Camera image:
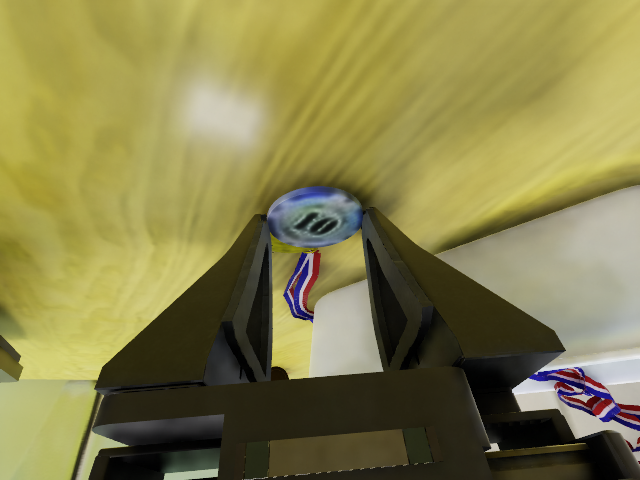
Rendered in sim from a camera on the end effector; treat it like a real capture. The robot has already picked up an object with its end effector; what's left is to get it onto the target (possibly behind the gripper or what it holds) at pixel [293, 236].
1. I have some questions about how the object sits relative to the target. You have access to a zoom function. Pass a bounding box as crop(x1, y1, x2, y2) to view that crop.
crop(200, 80, 450, 330)
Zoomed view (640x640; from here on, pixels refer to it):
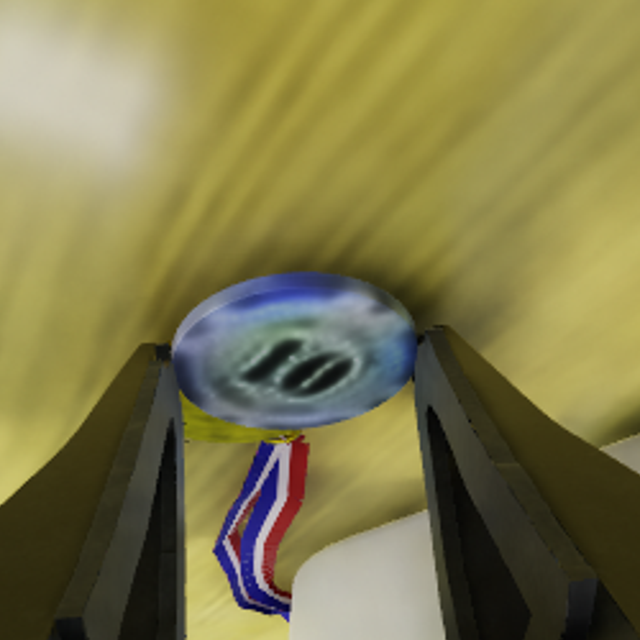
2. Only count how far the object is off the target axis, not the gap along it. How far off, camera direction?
16.7 mm too close to the camera.
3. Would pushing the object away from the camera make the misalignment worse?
No
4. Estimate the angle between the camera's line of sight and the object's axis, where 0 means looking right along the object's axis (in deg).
55°
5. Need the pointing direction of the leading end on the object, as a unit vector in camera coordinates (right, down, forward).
[-0.08, -0.85, 0.52]
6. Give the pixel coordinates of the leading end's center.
[295, 352]
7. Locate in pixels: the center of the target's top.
[240, 400]
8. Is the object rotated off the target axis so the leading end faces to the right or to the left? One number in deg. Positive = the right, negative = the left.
-1
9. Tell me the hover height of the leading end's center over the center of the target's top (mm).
1.4 mm
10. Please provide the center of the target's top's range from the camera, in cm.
15.0 cm
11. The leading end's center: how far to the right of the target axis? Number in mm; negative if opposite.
9.8
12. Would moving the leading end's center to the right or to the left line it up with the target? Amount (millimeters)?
Left, 9.8 mm
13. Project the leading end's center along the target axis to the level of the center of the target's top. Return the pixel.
[294, 345]
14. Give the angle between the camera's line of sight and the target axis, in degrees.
59°
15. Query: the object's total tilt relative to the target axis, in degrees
1°
